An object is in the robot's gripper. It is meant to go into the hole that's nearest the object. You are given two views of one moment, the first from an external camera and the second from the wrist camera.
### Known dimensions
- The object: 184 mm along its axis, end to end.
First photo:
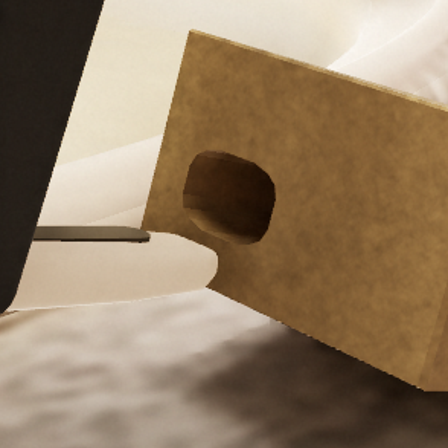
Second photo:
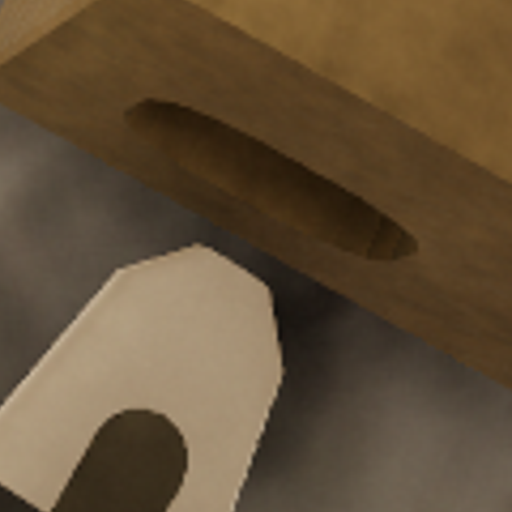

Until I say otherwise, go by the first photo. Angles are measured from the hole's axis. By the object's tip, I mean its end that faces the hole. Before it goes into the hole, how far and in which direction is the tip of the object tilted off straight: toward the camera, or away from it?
6° toward the camera
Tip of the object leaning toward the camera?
Yes
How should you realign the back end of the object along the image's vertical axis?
Tilt it up
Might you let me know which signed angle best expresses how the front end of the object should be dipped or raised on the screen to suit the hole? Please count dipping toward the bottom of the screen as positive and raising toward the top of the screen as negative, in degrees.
+7°
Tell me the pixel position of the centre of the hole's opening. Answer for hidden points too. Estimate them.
(227, 197)
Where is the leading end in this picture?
(206, 261)
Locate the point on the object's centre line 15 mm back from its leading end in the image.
(82, 265)
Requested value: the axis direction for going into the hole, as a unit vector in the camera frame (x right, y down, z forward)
[0.56, 0.02, 0.83]
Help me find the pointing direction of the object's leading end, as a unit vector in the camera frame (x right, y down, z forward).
[0.64, -0.08, 0.76]
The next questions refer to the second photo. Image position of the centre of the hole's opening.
(269, 181)
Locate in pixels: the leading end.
(231, 267)
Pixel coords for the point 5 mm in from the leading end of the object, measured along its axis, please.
(178, 358)
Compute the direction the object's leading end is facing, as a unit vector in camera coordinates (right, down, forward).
[0.52, -0.81, 0.26]
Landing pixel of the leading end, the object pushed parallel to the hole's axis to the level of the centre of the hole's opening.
(252, 222)
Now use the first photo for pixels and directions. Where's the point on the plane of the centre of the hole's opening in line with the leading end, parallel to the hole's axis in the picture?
(223, 263)
